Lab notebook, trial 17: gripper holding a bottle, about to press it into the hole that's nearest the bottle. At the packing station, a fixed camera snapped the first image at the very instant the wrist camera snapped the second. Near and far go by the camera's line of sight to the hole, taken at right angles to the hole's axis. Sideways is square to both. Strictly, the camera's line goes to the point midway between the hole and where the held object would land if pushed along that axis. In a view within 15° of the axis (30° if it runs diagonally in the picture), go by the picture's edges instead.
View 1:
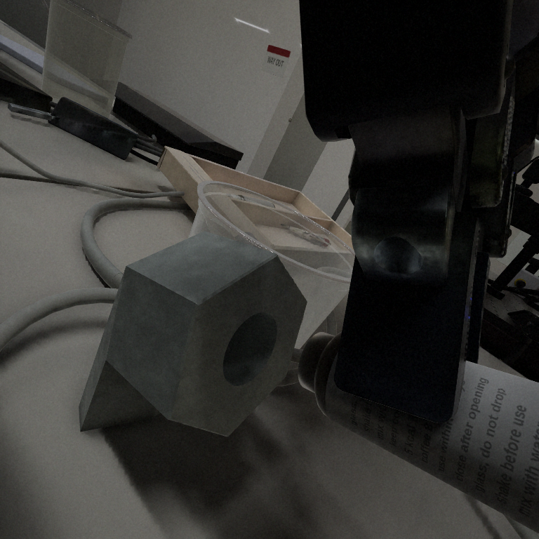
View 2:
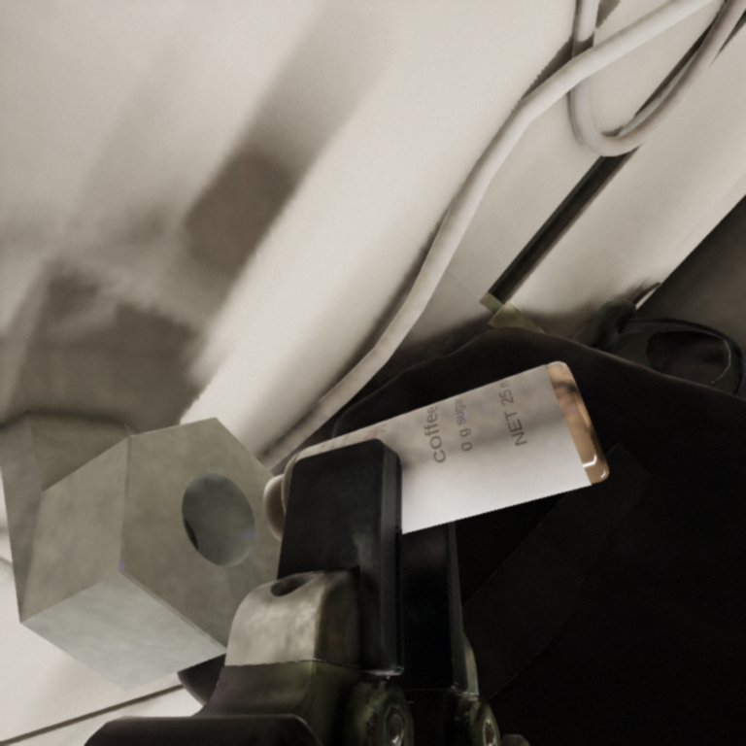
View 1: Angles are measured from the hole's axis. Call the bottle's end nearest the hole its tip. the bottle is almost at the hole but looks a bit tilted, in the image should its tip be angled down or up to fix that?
its tip should be angled up.

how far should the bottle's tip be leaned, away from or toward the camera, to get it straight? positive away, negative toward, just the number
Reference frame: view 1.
-7°

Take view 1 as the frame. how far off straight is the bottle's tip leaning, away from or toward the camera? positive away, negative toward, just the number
+7°

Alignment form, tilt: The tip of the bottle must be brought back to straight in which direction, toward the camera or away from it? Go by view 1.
The tip must be brought back 7° toward the camera.

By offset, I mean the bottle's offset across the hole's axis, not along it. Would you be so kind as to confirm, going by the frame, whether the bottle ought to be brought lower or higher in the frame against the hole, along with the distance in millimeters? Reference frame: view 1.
Lower, 6.0 mm

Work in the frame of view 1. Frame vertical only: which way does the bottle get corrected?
Toward the bottom

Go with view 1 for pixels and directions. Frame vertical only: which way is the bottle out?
Toward the top
